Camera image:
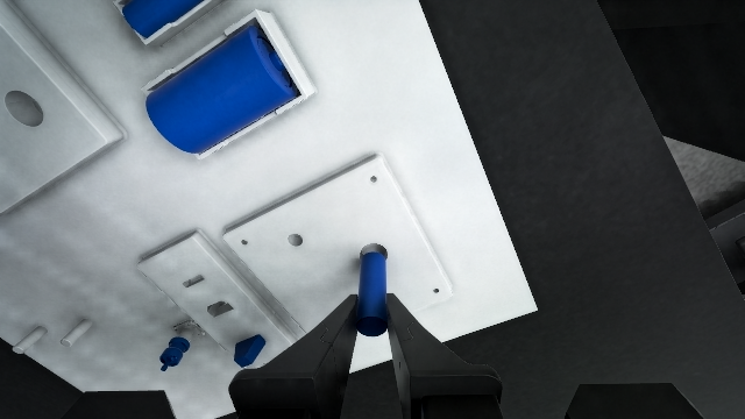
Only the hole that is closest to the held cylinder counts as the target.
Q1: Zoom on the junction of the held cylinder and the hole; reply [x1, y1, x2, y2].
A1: [310, 190, 450, 330]
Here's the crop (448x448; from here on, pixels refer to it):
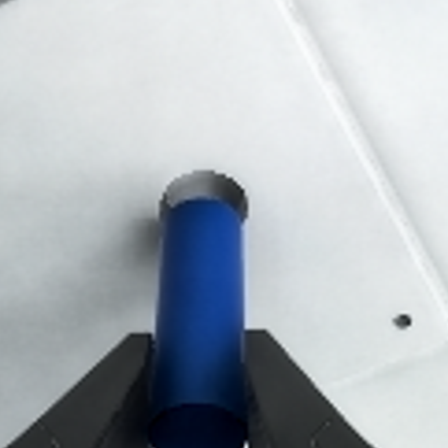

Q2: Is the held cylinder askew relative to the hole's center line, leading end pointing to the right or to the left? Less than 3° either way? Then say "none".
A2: none

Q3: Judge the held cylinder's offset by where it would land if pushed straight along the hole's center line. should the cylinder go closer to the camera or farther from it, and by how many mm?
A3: closer to the camera, 3.7 mm

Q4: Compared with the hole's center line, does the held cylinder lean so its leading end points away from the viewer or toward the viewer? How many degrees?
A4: Toward, 5°

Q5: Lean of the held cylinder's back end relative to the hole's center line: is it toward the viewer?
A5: No
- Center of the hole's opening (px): (203, 208)
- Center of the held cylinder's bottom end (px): (202, 226)
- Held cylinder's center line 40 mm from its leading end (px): (198, 391)
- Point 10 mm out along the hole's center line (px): (203, 239)
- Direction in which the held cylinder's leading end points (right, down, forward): [0.02, -0.54, 0.84]
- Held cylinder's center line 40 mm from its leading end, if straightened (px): (200, 375)
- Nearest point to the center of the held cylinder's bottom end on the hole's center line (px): (203, 211)
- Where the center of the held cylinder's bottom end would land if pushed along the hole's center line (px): (202, 223)
